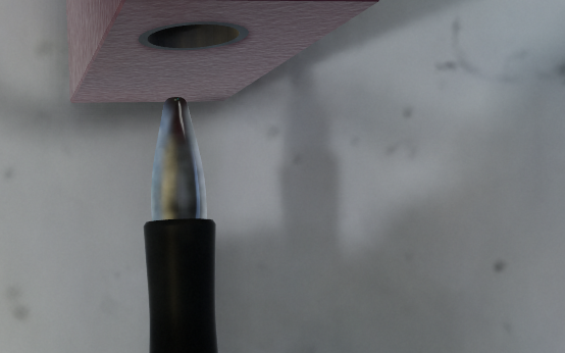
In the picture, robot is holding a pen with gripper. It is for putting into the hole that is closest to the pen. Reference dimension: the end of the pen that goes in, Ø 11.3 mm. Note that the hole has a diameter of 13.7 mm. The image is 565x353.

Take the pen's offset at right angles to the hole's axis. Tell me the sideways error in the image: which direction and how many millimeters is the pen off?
Left, 3 mm

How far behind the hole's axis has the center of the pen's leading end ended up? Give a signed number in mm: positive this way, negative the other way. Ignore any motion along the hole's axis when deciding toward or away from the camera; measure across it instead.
4

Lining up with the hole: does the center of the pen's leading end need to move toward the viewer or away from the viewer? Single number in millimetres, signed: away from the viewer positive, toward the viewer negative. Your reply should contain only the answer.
-4

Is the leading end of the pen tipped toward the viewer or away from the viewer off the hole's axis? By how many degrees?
Away, 3°

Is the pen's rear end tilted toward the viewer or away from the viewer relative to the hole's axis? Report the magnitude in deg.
Toward, 3°
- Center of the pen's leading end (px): [175, 98]
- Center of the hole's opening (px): [192, 36]
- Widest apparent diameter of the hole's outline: 92 px
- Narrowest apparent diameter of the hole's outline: 23 px
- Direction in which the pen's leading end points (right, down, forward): [-0.04, -1.00, -0.01]
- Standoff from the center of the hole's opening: 8 mm
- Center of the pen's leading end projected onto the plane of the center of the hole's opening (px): [173, 44]
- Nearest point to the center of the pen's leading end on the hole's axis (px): [194, 92]
